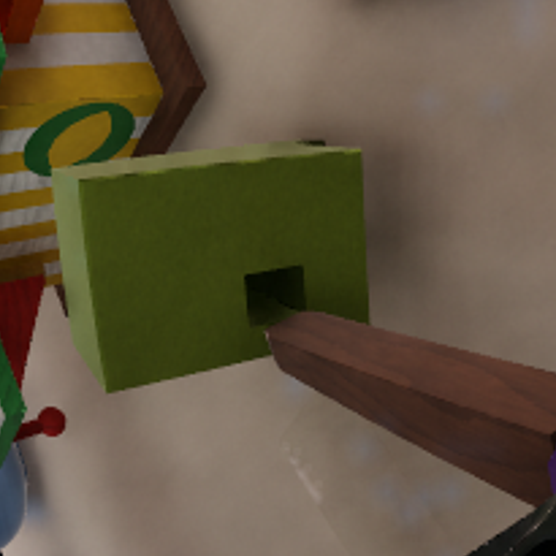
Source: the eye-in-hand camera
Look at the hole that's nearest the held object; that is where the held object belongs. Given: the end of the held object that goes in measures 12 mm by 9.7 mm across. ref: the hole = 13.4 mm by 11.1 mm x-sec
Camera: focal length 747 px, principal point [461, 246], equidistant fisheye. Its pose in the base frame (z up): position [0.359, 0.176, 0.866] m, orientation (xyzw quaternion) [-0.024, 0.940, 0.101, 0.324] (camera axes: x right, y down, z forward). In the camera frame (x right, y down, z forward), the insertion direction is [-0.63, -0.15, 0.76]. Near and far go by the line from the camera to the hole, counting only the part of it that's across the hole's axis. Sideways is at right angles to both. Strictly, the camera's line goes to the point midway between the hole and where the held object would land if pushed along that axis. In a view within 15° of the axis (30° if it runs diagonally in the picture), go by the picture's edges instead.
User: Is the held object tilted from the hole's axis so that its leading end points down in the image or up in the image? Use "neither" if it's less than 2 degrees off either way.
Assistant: down

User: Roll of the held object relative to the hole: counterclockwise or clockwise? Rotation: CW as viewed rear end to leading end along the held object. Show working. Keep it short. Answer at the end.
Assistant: Across its leading end, its midline runs from [282, 319] to [292, 350]
Matched to the hole, that would run from [285, 318] to [289, 351]
So it's rolled about 12° counterclockwise
Answer: counterclockwise

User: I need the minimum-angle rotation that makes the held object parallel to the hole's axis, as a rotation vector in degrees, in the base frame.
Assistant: [0, 3, -2]

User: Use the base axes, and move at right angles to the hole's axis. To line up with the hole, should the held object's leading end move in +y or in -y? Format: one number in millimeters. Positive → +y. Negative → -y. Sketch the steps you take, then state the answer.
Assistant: Move down in the image ≈ -5.9 mm, along [0.13, 0.82, 0.56]
Move away from the camera ≈ -0.8 mm, along [-0.18, 0.58, -0.79]
y: -5.9 × 0.82 + -0.8 × 0.58 = -5.3 mm
Answer: -5.3

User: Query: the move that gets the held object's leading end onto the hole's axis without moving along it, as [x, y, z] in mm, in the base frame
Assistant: [-0.6, -5.3, -2.7]

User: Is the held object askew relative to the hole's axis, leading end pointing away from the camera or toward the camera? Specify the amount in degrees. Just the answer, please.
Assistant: toward, 1 degree

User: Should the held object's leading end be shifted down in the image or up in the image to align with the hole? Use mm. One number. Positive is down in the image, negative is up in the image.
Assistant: -5.9

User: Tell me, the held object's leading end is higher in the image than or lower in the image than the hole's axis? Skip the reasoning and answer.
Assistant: lower
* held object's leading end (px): [287, 335]
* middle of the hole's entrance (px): [276, 295]
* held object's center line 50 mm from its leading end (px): [458, 405]
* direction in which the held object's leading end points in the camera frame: [-0.66, -0.11, 0.74]
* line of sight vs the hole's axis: 28 degrees
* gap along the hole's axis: 10.1 mm
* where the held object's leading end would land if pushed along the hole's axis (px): [266, 323]
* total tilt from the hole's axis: 3 degrees
